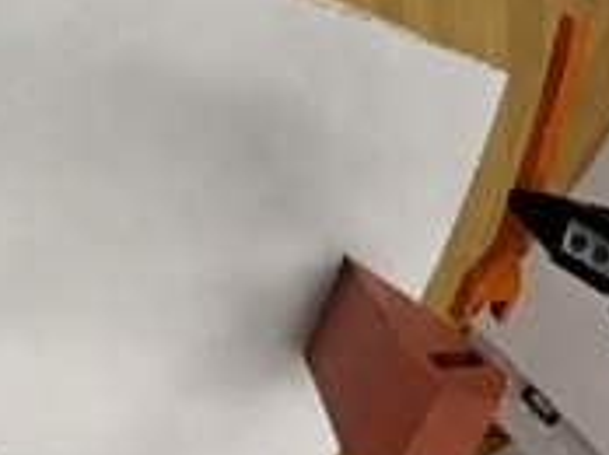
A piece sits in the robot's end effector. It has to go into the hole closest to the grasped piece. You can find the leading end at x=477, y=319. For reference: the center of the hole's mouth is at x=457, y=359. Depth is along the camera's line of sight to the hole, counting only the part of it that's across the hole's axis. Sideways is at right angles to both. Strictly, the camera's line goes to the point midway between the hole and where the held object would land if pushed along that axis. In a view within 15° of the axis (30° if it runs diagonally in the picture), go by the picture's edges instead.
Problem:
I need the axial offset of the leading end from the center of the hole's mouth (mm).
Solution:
17.9 mm

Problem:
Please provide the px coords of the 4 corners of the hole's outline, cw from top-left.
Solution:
x=425, y=354, x=471, y=349, x=486, y=364, x=441, y=370

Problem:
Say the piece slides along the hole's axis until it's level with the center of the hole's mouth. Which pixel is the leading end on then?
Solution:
x=457, y=359

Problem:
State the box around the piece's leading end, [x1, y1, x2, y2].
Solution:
[446, 313, 506, 325]

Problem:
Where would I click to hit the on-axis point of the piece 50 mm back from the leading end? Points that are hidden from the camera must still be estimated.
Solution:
x=526, y=194

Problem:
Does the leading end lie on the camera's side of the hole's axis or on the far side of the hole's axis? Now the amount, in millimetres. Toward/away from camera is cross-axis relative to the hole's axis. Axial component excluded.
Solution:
Can't tell exactly from this view: probably between 9.0 mm to the camera's side and 6.0 mm to the far side. I'd look again from closer, or from another side.
